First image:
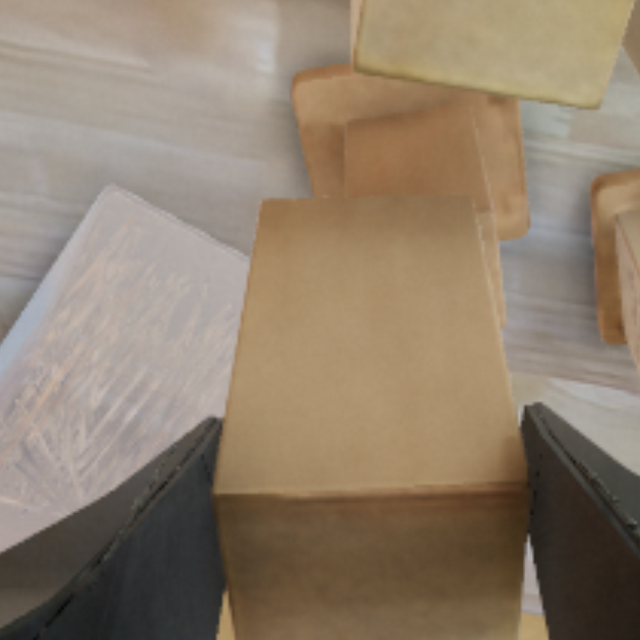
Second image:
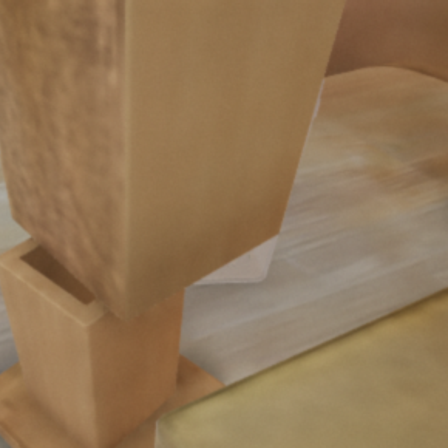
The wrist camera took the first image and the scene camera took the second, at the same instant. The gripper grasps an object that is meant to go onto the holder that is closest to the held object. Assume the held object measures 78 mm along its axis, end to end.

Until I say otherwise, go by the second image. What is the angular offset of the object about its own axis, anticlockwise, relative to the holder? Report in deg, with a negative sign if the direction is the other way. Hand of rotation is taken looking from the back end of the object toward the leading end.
-7.6
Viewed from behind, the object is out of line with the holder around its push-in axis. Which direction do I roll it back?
Counterclockwise
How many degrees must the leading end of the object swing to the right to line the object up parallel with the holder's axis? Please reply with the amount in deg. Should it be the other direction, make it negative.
0.8
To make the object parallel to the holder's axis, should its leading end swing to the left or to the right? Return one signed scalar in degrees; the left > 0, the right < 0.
-0.8
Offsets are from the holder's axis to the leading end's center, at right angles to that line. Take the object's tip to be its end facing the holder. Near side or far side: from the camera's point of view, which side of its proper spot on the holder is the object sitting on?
Far side
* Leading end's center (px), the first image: [370, 284]
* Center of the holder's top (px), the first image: [428, 282]
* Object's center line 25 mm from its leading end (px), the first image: [371, 360]
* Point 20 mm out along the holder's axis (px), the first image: [434, 341]
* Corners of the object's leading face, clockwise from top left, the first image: [259, 198], [474, 192], [468, 361], [276, 367]
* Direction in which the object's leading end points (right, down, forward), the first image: [-0.05, -0.52, 0.85]
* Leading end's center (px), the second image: [139, 225]
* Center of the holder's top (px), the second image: [89, 254]
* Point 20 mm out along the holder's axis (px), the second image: [83, 172]
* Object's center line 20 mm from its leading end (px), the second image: [142, 140]
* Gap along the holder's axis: 3 mm
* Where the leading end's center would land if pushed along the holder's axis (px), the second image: [139, 237]
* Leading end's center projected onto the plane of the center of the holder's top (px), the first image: [370, 275]
